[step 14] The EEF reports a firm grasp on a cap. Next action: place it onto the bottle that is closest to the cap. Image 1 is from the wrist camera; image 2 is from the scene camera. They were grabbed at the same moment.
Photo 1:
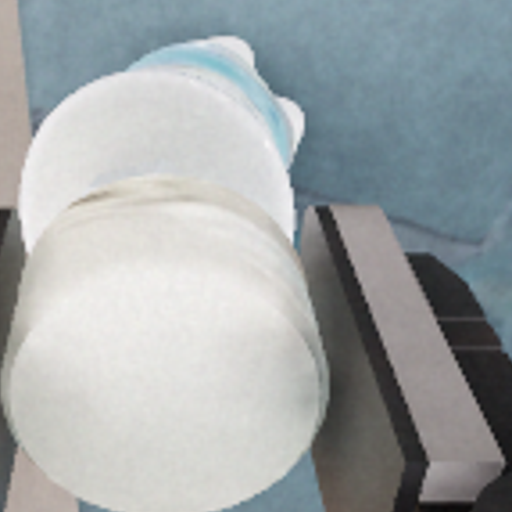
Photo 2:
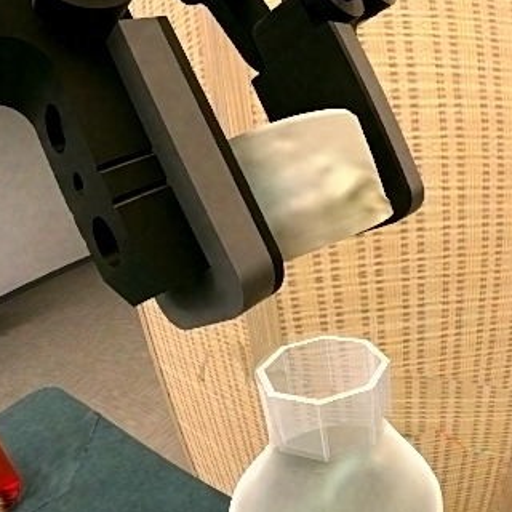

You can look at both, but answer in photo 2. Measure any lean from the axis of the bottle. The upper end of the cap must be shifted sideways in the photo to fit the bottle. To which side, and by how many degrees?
Right, 12°
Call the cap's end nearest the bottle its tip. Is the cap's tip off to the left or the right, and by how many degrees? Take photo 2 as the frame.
The right, 12°
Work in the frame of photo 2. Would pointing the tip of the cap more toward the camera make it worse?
Yes
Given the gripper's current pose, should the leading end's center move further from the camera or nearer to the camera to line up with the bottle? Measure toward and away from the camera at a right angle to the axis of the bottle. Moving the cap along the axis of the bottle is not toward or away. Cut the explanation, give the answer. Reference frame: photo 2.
further
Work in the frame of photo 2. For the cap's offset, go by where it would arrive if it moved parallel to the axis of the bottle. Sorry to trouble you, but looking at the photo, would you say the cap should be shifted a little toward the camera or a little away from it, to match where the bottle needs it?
away
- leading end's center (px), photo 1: (162, 308)
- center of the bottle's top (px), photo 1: (140, 264)
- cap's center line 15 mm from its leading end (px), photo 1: (163, 393)
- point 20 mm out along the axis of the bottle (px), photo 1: (125, 310)
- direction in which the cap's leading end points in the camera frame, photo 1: [0.03, -0.51, 0.86]
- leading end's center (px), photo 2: (296, 242)
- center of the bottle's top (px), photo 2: (322, 365)
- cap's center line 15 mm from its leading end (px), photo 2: (263, 154)
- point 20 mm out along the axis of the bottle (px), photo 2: (309, 266)
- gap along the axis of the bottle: 26 mm
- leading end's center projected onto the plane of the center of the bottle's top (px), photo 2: (316, 379)
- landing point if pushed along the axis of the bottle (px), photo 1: (174, 249)
